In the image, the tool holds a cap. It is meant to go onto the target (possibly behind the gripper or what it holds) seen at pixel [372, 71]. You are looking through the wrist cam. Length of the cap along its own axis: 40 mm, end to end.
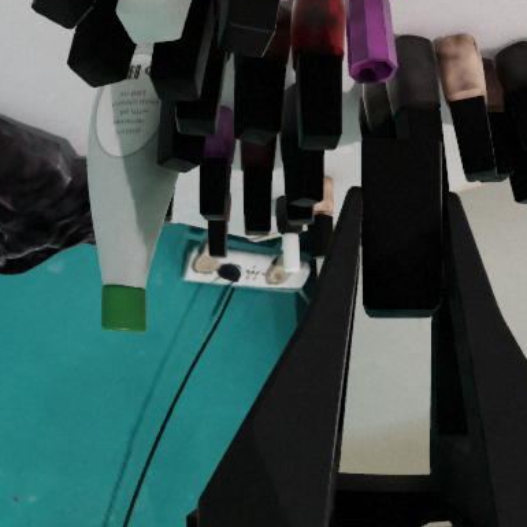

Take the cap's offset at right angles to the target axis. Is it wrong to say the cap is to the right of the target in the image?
No
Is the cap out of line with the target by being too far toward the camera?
Yes
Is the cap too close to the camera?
Yes.
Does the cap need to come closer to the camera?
No.
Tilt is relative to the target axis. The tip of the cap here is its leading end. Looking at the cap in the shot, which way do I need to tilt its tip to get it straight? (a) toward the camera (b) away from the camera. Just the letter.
a
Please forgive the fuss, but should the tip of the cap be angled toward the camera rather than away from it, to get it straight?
Yes
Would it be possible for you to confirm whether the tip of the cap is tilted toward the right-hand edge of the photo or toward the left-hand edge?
It is tilted toward the right-hand edge.
